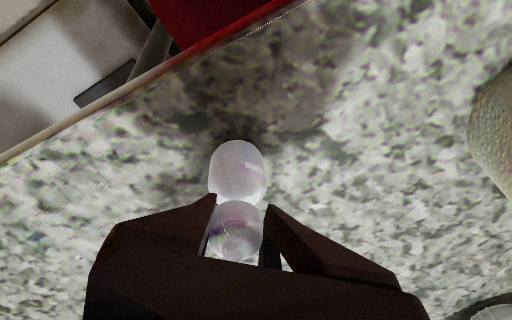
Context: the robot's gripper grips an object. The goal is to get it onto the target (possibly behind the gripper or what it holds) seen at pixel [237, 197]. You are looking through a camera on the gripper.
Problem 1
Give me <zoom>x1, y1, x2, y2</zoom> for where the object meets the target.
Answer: <zoom>170, 130, 310, 270</zoom>
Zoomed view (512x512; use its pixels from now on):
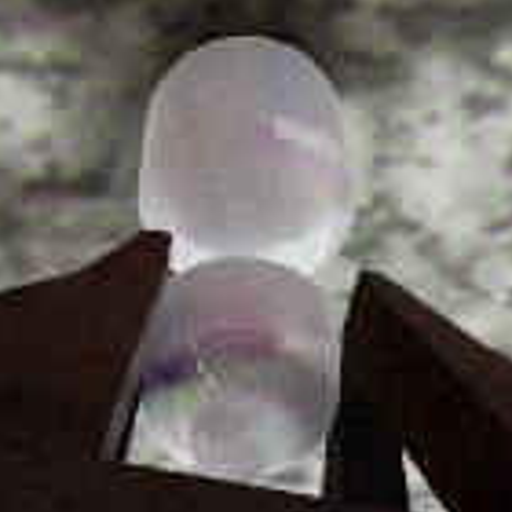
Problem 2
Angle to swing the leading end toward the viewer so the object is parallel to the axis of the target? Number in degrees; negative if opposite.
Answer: 1.1
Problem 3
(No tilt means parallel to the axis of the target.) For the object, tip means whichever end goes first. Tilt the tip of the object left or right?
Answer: Left
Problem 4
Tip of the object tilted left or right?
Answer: Right
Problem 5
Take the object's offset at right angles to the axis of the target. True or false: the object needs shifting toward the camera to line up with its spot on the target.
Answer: False
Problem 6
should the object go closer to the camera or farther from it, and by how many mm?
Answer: farther from the camera, 7.3 mm
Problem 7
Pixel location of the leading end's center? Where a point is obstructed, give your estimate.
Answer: [244, 327]
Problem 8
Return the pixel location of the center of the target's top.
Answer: [248, 247]
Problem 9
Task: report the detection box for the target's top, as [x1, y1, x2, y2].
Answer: [184, 197, 313, 295]
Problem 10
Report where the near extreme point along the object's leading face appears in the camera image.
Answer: [242, 251]
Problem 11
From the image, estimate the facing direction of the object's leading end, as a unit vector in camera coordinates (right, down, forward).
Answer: [0.02, -0.57, 0.82]
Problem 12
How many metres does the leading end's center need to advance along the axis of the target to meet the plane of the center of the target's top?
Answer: 0.0225 m
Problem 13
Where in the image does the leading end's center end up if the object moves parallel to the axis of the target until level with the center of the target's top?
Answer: [241, 204]
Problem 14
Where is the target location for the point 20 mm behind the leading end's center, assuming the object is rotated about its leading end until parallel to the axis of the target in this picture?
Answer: [247, 462]
